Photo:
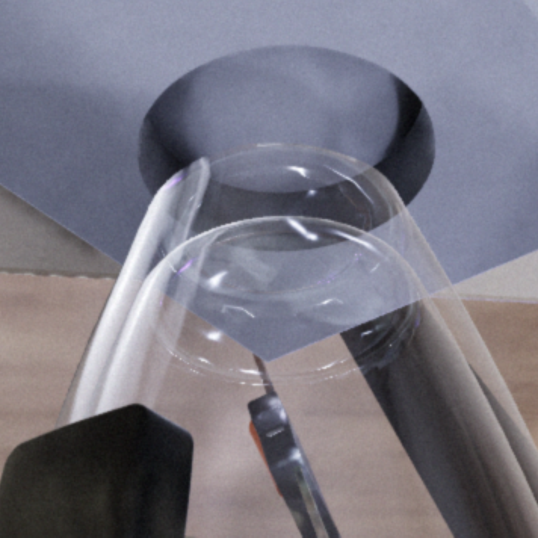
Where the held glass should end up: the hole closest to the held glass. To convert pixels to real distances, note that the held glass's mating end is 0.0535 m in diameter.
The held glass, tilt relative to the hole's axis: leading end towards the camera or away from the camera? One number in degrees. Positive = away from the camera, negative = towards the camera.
3

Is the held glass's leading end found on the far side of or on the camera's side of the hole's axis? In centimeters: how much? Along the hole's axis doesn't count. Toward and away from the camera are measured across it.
0.4 cm to the far side

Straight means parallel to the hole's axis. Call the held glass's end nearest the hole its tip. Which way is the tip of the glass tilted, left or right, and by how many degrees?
Left, 2 degrees
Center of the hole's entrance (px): (286, 160)
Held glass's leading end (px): (271, 231)
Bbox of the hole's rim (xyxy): [137, 46, 435, 250]
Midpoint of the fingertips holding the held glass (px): (307, 498)
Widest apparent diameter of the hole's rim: 298 px
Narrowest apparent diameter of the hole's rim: 205 px
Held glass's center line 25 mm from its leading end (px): (280, 350)
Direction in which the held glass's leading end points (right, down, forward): [-0.05, -0.70, 0.71]
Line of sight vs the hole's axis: 47 degrees
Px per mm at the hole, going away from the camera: 3.8
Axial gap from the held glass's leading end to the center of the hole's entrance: 1.3 cm
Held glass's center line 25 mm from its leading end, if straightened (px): (274, 354)
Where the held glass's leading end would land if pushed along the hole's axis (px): (270, 177)
